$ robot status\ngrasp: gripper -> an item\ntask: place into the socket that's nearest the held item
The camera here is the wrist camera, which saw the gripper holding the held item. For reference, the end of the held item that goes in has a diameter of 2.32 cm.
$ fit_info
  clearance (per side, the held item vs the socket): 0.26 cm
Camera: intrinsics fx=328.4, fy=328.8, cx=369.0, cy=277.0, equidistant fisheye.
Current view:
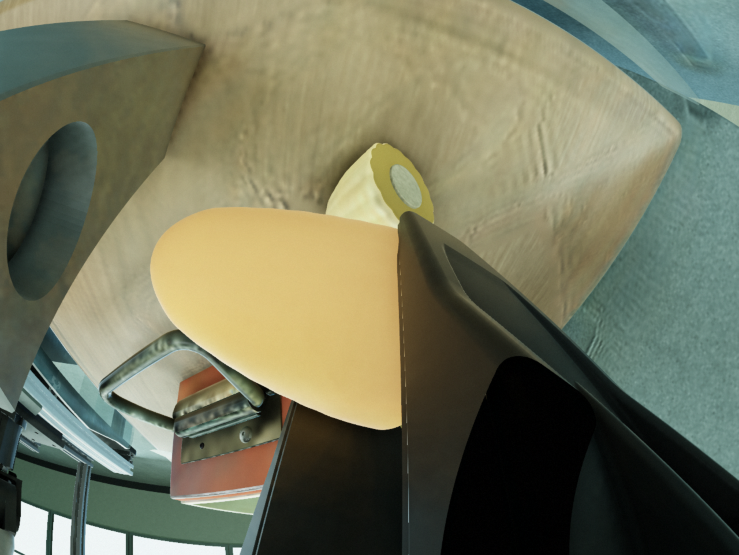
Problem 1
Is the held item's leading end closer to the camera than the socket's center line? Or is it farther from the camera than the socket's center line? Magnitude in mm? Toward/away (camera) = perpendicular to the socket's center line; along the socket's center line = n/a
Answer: 0.6 mm farther

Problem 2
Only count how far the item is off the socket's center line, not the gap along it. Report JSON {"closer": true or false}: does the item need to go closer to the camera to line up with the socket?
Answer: {"closer": true}

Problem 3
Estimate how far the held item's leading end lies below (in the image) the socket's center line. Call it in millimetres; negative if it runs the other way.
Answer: 0.9

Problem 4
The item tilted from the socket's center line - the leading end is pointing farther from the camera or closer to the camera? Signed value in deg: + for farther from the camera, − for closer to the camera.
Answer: 5

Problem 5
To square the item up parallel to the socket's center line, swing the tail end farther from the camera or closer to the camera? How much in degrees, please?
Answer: 5 deg farther
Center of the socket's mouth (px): [57, 211]
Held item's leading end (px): [154, 252]
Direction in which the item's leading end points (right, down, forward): [-0.86, -0.32, -0.40]
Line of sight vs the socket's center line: 63 deg
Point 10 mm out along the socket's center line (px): [107, 229]
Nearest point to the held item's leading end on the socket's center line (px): [155, 245]
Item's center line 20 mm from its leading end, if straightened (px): [269, 288]
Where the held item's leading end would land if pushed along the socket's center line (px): [56, 218]
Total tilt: 5 deg
